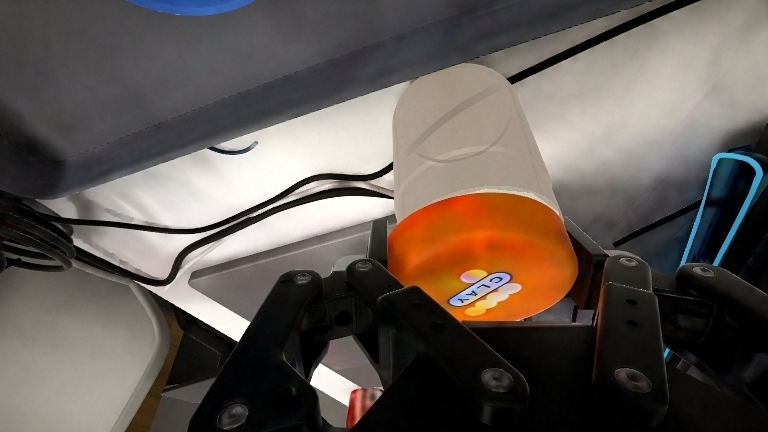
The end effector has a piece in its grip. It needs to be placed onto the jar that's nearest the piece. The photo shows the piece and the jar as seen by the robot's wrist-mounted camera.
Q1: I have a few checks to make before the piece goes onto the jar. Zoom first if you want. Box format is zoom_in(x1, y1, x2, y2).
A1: zoom_in(320, 100, 610, 390)
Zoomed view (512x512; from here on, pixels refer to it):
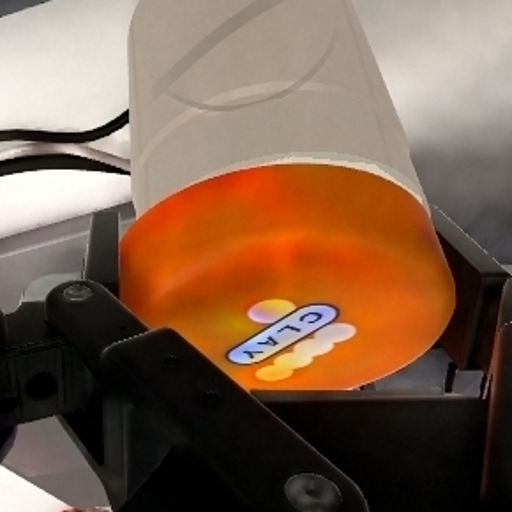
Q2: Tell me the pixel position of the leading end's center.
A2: (267, 266)
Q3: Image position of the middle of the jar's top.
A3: (280, 252)
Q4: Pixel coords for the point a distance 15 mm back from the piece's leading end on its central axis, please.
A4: (278, 324)
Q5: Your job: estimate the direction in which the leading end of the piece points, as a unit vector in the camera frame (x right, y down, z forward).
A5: [-0.01, -0.78, 0.63]
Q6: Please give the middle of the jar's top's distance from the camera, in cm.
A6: 16.1 cm
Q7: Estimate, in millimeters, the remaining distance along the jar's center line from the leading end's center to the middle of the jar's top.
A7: 3.2 mm
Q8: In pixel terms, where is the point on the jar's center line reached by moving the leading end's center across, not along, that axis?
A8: (282, 263)
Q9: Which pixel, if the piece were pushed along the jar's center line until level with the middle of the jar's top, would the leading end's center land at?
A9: (265, 255)
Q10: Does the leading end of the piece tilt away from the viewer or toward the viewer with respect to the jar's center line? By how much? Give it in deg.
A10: Toward, 1°
